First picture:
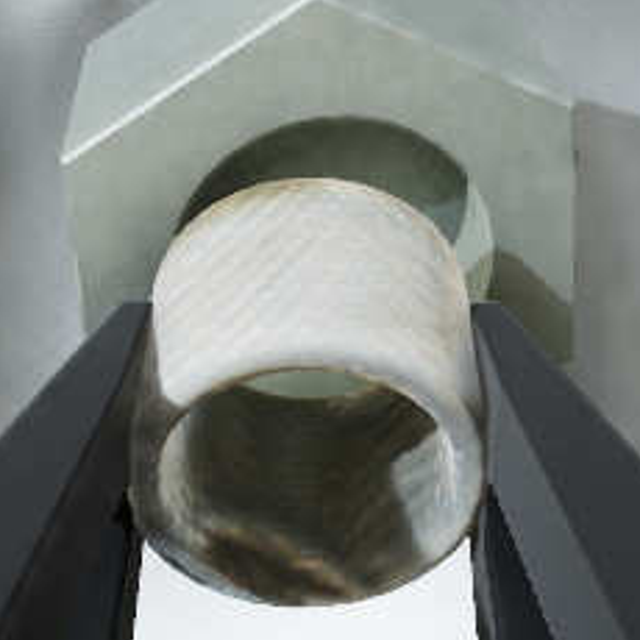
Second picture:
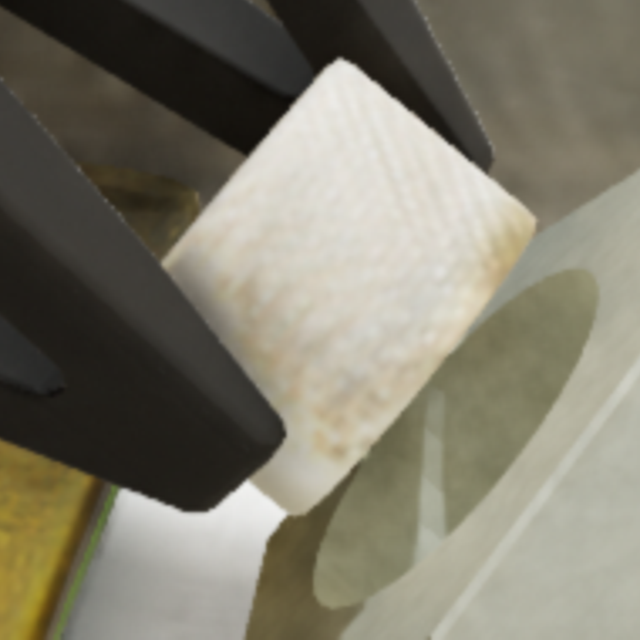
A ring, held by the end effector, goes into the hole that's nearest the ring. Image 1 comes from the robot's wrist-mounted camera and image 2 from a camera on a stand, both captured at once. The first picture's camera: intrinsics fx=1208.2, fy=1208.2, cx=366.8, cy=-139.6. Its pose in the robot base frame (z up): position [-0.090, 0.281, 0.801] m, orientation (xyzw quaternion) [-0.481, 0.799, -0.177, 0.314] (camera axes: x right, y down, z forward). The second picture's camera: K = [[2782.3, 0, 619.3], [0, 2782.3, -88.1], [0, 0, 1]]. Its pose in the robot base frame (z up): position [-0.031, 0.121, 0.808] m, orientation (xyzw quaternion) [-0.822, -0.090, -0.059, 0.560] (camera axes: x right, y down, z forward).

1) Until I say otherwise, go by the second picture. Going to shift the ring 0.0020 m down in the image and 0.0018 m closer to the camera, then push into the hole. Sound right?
Not yet. Tilt the ring's back end 11° closer to the camera, pivoting on its leading end. Then make that move, and slide it straight in.
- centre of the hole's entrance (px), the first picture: x=333, y=266
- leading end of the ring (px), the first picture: x=310, y=301
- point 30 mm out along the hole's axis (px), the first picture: x=374, y=490
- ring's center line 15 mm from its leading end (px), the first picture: x=308, y=433
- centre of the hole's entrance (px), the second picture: x=454, y=433
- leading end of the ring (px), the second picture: x=418, y=367
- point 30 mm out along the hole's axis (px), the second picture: x=158, y=185
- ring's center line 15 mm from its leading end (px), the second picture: x=268, y=244
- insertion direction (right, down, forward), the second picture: [0.72, 0.66, 0.21]
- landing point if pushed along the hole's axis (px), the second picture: x=466, y=408
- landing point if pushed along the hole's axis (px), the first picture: x=306, y=271

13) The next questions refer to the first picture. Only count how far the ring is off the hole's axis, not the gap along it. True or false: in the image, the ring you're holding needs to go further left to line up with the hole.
False
